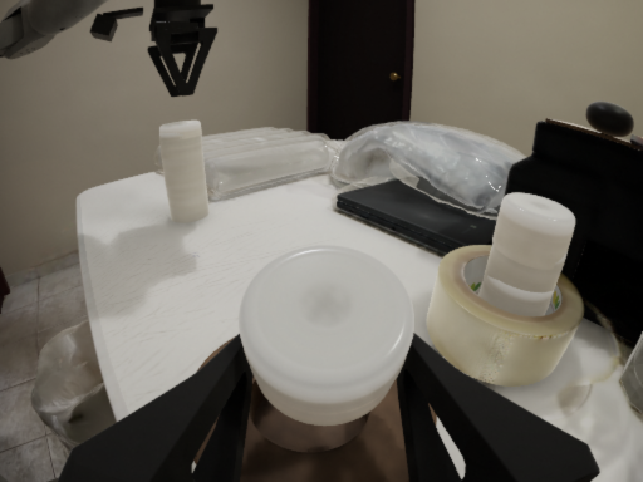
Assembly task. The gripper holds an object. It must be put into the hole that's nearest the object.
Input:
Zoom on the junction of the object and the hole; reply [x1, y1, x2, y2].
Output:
[190, 182, 490, 482]
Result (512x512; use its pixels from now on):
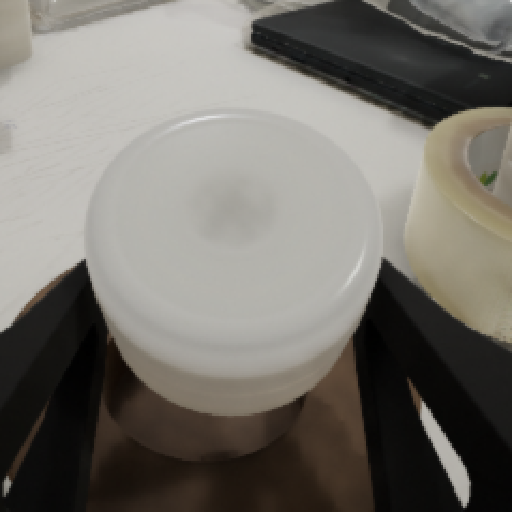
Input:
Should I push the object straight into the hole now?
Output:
Not yet. Tilt the object's upper end 17.6 degrees to the far side, pivoting on its bottom. Move the object 6.2 mm left and 3.9 mm to the far side. Then slide it straight in.
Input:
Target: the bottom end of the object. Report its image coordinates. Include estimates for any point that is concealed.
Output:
(230, 297)
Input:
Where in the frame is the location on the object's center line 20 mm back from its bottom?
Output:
(232, 252)
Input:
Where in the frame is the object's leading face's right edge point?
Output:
(351, 294)
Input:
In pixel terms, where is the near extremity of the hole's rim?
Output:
(201, 462)
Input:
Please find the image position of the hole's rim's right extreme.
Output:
(309, 368)
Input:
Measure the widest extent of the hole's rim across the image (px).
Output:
210
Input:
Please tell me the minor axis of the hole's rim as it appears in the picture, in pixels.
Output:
165
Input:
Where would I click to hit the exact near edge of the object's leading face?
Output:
(231, 416)
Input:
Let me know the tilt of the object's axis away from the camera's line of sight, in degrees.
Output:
25.3
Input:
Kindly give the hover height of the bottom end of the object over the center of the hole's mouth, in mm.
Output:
33.3
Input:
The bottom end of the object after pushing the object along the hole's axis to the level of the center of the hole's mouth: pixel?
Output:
(227, 382)
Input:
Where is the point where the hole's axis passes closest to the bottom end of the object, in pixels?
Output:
(202, 284)
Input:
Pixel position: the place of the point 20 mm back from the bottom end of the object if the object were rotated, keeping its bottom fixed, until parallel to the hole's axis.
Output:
(233, 228)
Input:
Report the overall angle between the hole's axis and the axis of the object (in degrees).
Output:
17.6
